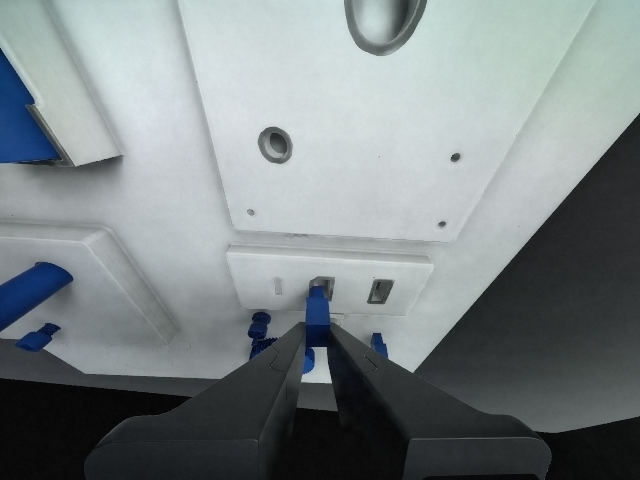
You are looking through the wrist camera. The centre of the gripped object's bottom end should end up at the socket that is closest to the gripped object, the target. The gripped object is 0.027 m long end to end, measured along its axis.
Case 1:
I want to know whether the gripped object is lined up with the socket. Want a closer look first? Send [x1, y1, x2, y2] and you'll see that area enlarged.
[270, 250, 370, 350]
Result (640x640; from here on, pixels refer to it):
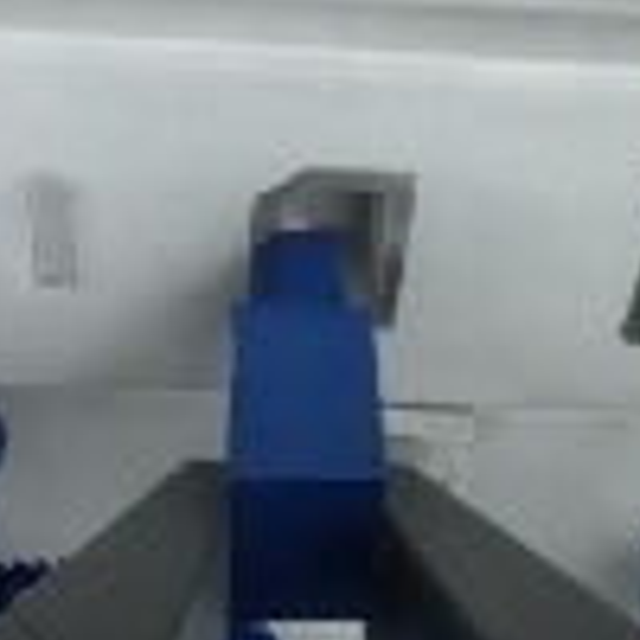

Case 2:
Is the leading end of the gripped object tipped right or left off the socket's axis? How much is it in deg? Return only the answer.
left, 3.0°

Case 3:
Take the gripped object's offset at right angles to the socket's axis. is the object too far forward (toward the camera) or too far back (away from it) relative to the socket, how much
too far back, 3.8 mm
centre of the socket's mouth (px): (328, 252)
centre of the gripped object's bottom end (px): (293, 290)
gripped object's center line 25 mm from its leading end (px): (299, 535)
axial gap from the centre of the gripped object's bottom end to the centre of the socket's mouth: 1.5 mm
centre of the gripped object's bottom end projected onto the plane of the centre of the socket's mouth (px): (293, 277)
